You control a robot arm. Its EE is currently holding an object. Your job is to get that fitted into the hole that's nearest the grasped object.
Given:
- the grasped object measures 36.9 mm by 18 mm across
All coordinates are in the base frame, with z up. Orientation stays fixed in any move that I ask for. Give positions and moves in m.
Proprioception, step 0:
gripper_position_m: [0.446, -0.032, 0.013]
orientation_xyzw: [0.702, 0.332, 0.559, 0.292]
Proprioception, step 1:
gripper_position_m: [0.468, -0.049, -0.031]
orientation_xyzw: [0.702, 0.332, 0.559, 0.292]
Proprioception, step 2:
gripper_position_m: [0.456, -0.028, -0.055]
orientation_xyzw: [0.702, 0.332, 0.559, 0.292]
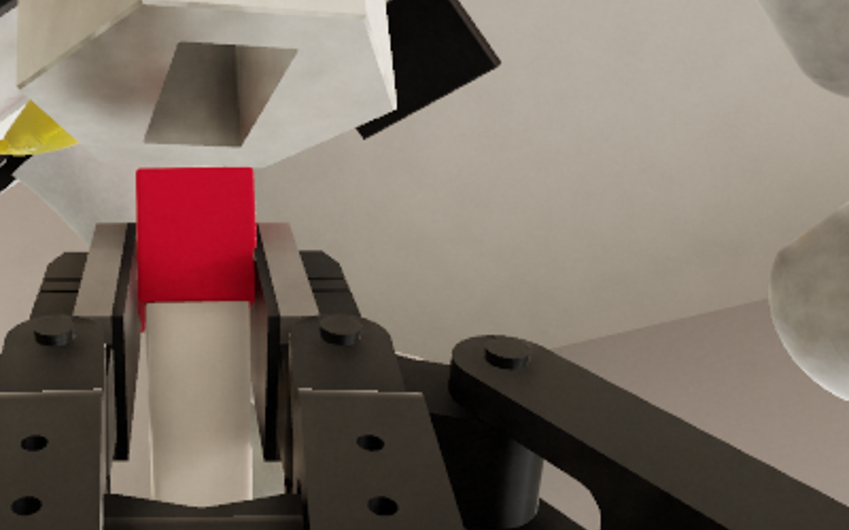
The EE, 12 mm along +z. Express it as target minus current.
[0.000, 0.000, 0.012]

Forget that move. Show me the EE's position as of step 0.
[0.446, -0.032, 0.013]

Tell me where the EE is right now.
[0.456, -0.028, -0.055]
